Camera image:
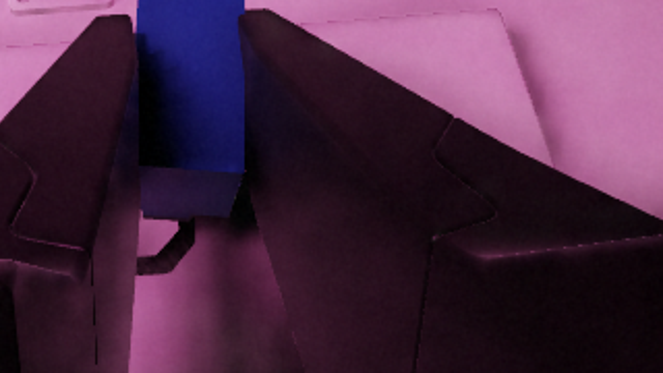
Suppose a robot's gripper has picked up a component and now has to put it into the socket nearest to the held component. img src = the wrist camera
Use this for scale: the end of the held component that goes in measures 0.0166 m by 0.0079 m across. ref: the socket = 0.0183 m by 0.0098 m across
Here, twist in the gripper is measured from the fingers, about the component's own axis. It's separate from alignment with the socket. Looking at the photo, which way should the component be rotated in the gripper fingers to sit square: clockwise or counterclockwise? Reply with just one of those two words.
counterclockwise
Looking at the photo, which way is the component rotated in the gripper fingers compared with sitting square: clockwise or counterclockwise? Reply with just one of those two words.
clockwise
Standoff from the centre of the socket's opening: 4 mm
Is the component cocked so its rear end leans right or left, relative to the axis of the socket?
Right
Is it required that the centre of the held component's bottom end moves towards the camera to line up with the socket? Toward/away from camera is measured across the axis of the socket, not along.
Yes
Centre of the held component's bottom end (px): (175, 158)
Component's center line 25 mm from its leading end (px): (187, 80)
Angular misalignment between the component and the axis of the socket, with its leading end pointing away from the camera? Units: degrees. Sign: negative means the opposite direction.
7
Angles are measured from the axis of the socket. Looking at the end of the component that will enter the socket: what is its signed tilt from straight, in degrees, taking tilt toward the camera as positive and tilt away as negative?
-7°
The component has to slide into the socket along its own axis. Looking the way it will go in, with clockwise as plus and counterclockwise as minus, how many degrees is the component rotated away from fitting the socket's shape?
+6°
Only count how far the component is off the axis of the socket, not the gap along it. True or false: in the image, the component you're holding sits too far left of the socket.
False
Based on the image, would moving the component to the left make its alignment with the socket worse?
No
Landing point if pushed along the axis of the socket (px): (176, 170)
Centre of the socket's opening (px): (139, 189)
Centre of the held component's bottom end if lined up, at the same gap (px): (137, 177)
